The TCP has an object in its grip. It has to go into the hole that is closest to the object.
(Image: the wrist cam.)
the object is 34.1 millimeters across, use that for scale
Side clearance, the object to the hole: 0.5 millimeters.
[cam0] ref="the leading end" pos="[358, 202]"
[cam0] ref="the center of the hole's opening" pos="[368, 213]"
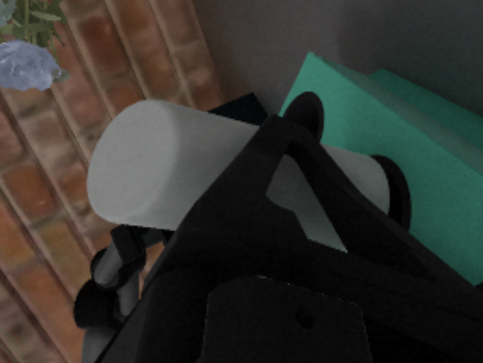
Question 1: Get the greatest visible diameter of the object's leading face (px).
98 px

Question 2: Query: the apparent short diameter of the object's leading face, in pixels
60 px

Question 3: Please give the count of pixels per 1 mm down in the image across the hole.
2.9

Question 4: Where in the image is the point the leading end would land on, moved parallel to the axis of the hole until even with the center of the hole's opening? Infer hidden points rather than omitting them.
[368, 204]

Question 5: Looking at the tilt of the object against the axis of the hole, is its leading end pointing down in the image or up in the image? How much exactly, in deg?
up, 1°
